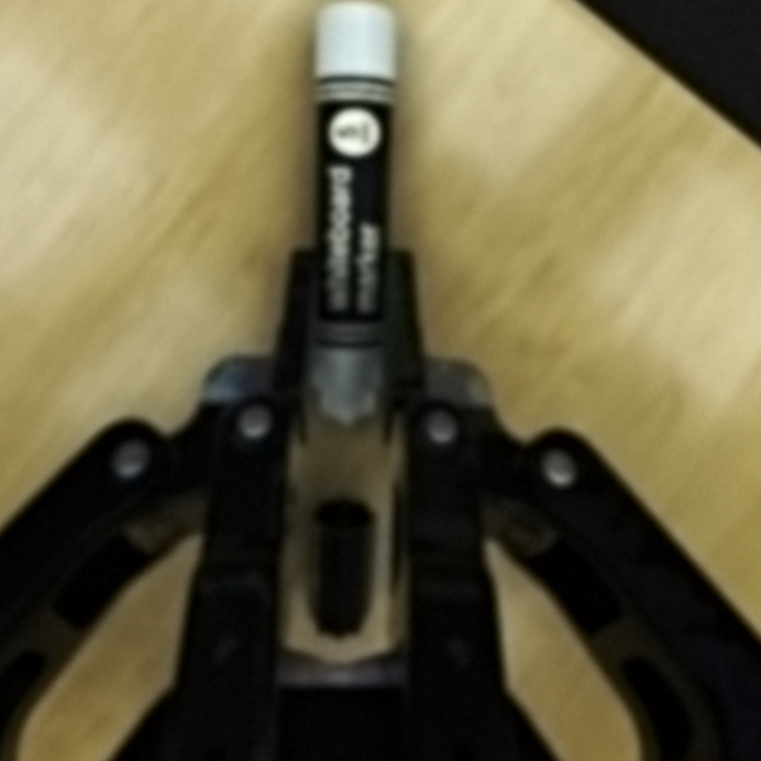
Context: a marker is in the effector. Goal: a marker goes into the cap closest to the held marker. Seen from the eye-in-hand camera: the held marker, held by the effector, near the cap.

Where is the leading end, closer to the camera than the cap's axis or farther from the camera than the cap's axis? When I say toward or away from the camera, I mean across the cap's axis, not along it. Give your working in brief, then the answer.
Leading end at (346, 424), cap at (343, 514)
Gap along the axis ≈ 23.2 mm
Pushed straight in, it lands at (342, 518)
Its miss has a component of 3.6 px closer to the camera
Scale that way ≈ 2.39 px/mm
Offset = 3.6 / 2.39 = 1.5 mm
=> closer
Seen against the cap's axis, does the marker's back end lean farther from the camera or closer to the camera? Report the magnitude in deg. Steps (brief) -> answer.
If it were straight, the marker would be seen about 67° from end-on
It's seen about 66° from end-on
Its back end leans 67 - 66 = 1° closer to the camera, so its leading end points farther from the camera
=> closer, 1 deg
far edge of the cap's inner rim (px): (343, 499)
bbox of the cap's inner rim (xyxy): [316, 499, 370, 531]
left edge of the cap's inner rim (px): (315, 513)
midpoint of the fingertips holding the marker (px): (351, 273)
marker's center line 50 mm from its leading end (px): (351, 219)
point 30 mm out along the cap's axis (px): (347, 394)
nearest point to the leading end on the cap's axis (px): (346, 421)
